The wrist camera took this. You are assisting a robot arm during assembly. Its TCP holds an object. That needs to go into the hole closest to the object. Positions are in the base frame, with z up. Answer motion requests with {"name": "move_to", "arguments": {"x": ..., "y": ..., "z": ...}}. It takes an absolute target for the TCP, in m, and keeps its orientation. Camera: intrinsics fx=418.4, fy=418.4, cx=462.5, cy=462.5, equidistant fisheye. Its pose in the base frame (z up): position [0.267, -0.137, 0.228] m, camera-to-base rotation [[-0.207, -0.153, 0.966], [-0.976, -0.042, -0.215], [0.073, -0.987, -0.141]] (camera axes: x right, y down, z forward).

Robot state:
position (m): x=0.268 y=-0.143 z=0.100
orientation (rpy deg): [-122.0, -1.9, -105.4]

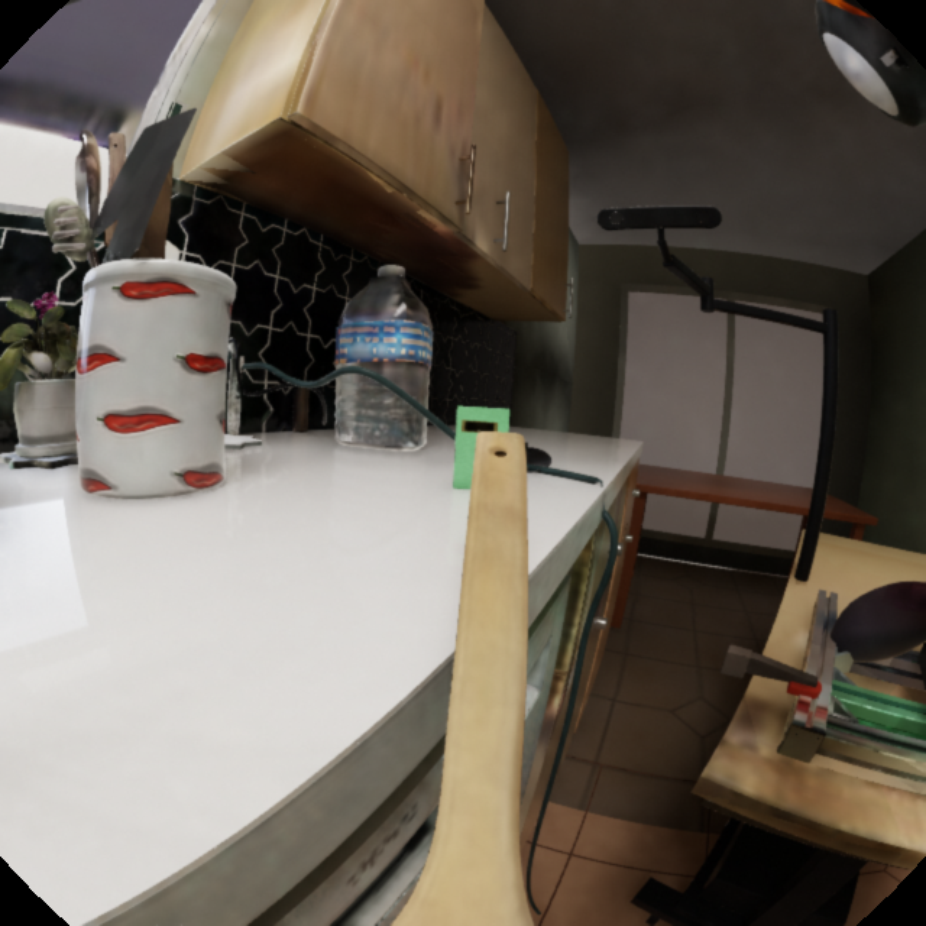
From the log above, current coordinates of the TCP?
x=0.268 y=-0.143 z=0.100
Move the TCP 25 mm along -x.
{"name": "move_to", "arguments": {"x": 0.243, "y": -0.143, "z": 0.100}}
